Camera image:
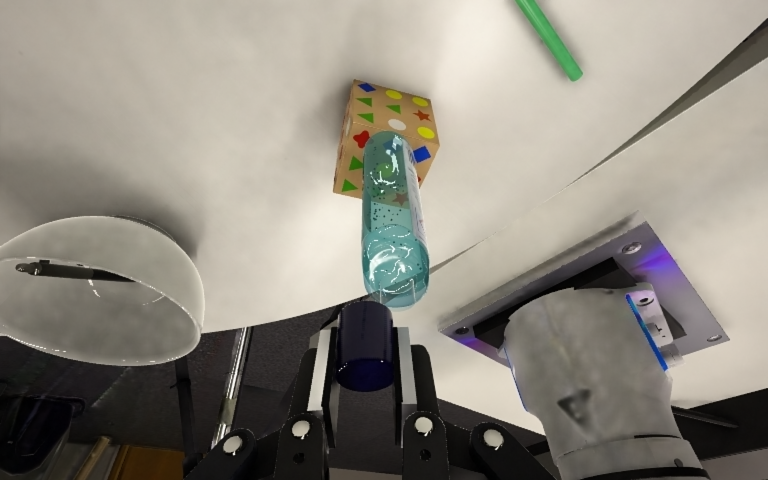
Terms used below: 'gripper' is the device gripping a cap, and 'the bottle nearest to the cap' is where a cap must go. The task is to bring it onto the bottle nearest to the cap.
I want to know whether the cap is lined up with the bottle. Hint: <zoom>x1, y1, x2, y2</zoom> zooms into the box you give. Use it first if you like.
<zoom>270, 230, 470, 430</zoom>
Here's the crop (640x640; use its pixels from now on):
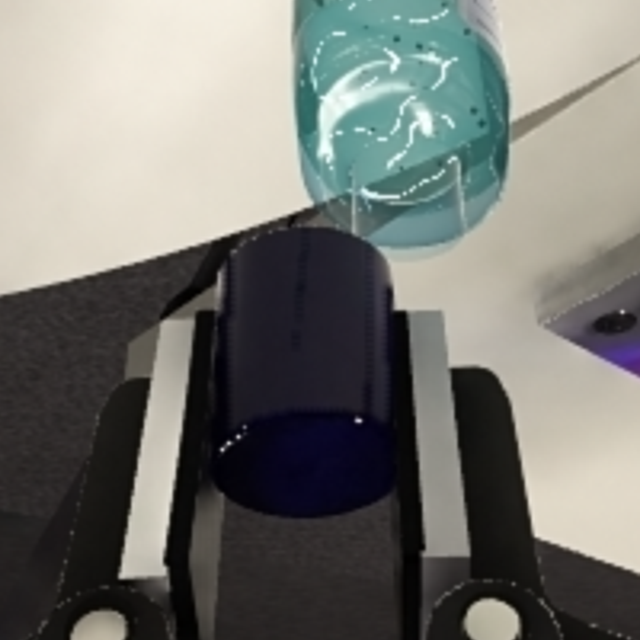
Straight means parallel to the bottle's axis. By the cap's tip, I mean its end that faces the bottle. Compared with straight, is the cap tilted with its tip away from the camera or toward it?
It's tilted with its tip away from the camera.
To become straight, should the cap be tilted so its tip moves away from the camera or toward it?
It should be tilted so its tip moves toward the camera.
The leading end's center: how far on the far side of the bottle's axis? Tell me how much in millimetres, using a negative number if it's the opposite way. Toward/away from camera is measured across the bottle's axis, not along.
-0.7
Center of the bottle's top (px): x=402, y=170
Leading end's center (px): x=305, y=281
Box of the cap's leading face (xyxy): [217, 224, 391, 333]
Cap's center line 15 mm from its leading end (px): x=307, y=382
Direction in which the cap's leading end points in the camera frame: [-0.06, -0.65, 0.76]
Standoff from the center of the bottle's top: 17.3 mm
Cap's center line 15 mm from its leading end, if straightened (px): x=305, y=389
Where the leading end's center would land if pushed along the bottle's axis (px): x=304, y=172
